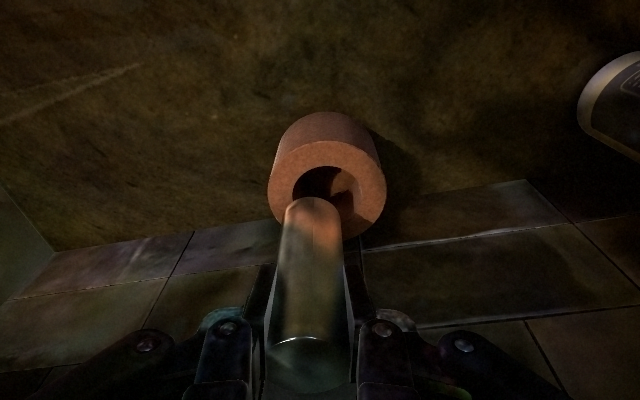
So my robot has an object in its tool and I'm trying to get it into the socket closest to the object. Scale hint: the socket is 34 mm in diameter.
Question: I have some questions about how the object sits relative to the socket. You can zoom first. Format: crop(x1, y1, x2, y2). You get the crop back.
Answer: crop(140, 90, 450, 400)
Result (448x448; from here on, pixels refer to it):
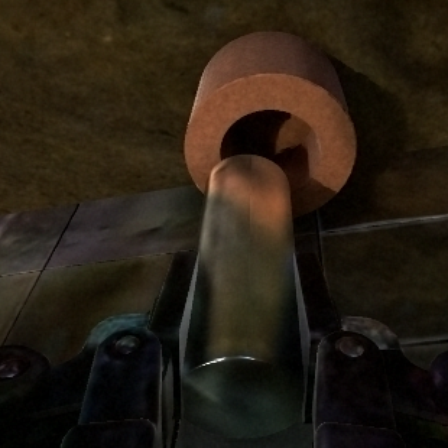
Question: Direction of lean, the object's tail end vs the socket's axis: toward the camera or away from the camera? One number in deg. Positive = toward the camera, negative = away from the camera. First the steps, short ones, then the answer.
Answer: If it were straight, the object would be seen about 36° from end-on
It's seen about 35° from end-on
Its tail end leans 36 - 35 = 1° toward the camera, so its leading end points away from the camera
Answer: 1
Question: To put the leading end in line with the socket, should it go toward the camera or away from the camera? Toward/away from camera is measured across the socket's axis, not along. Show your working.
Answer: Leading end at (247, 188), socket at (270, 154)
Gap along the axis ≈ 2.0 mm
Pushed straight in, it lands at (247, 185)
Its miss has a component of 30.8 px away from the camera
Scale that way ≈ 2.43 px/mm
Offset = 30.8 / 2.43 = 12.7 mm
Answer: Toward
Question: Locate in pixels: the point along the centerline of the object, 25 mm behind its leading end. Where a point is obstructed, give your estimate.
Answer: (245, 236)
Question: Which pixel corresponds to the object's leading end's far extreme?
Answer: (247, 221)
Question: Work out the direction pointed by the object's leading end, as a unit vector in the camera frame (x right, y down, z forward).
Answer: [0.00, -0.53, 0.85]
